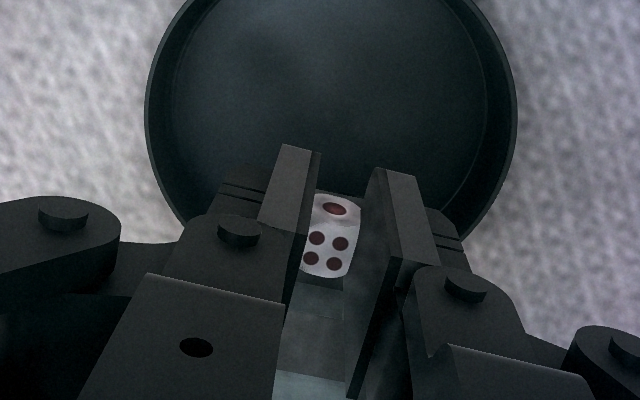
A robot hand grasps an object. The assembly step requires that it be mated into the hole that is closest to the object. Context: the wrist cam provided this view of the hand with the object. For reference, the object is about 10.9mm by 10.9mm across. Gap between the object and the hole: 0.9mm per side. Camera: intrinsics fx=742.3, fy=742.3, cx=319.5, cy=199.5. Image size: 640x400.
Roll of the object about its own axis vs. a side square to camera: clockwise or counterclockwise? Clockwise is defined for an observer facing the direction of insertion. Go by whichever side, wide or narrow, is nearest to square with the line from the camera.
counterclockwise
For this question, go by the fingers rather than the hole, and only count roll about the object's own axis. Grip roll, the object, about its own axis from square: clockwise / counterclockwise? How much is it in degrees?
1° counterclockwise
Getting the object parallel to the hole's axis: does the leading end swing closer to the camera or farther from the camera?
farther
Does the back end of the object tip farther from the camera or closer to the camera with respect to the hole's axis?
farther
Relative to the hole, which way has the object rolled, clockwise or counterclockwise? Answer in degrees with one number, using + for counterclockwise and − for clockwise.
-1
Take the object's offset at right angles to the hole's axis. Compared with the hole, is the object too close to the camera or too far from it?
Too far
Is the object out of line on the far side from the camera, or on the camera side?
On the far side from the camera, 3.4 mm.
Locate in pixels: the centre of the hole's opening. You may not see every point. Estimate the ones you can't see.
[315, 286]
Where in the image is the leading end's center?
[319, 260]
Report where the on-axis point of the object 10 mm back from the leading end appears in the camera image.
[333, 213]
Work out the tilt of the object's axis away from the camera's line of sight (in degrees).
59
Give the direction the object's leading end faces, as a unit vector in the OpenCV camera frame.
[-0.24, 0.86, 0.45]
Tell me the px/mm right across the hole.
5.6
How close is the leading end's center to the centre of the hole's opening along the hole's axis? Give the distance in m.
0.0032 m
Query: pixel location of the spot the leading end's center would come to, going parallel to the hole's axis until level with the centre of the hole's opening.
[315, 272]
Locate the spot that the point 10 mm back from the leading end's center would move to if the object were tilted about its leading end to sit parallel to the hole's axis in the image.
[330, 221]
